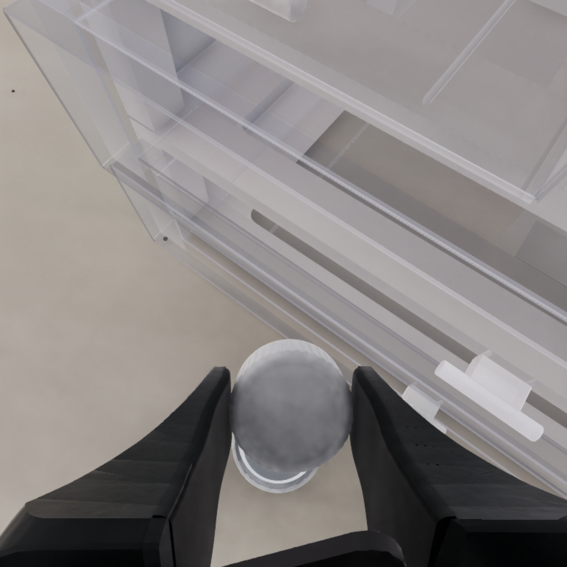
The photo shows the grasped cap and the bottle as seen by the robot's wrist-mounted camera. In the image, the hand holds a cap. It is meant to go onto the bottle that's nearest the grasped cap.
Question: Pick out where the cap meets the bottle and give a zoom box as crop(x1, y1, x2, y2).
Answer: crop(150, 280, 410, 540)
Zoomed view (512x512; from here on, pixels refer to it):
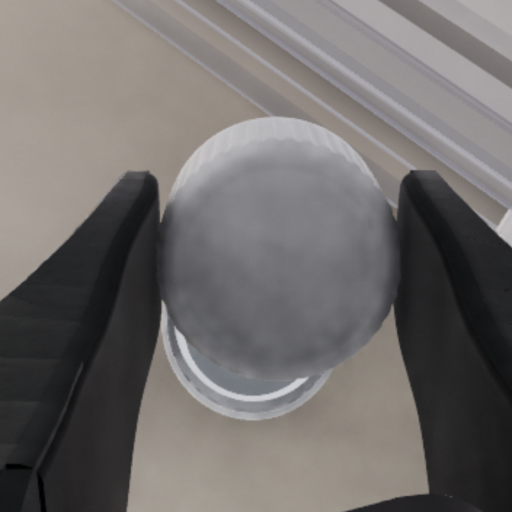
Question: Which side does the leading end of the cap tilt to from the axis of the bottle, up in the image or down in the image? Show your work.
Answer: Leading end at (275, 222)
10 mm back along its center line: (277, 243)
If it were straight, that would be at (277, 212)
The difference has a component of 30.3 px down in the image
At about 6.72 px/mm, that's 30.3 / 6.72 = 4.5 mm
Its tail end leans asin(4.5 / 10) = 27° that way, so its leading end points up in the image
Answer: up
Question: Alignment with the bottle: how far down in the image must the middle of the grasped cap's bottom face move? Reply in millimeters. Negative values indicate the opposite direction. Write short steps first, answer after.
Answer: Leading end at (275, 222), bottle at (254, 312)
Gap along the axis ≈ 15.9 mm
Pushed straight on, it lands at (272, 235)
Its miss has a component of 76.5 px up in the image
Scale that way ≈ 5.84 px/mm
Offset = 76.5 / 5.84 = 13.1 mm
Answer: 13.1
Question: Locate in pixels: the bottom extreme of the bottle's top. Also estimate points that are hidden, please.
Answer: (253, 410)
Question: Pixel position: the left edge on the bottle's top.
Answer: (166, 312)
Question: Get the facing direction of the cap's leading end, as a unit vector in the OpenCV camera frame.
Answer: [-0.02, -0.06, 1.00]
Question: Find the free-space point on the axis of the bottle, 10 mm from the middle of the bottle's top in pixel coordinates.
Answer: (254, 309)
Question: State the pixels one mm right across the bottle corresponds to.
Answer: 5.7
